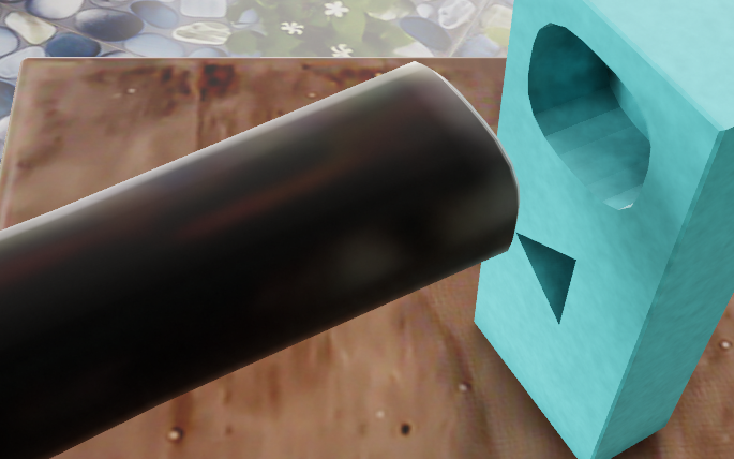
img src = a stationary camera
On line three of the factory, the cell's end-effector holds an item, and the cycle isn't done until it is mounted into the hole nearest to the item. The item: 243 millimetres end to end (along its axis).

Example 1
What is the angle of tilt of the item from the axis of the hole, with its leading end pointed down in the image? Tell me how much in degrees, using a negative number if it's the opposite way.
-2
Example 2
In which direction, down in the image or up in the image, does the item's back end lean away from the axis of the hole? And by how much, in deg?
2° down
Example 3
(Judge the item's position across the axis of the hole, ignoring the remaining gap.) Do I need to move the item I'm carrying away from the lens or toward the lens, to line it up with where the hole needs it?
I need to move it away from the lens.
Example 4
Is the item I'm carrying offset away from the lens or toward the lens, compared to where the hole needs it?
It's offset toward the lens.
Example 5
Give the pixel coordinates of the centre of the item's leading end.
[469, 153]
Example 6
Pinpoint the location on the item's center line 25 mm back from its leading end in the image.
[310, 222]
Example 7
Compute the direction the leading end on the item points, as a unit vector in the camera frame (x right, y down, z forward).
[0.82, -0.44, 0.37]
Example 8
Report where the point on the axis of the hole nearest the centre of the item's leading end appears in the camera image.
[457, 168]
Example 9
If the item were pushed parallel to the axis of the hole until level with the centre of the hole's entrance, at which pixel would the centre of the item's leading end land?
[600, 102]
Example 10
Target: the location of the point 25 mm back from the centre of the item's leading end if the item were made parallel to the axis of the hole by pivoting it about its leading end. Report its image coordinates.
[308, 215]
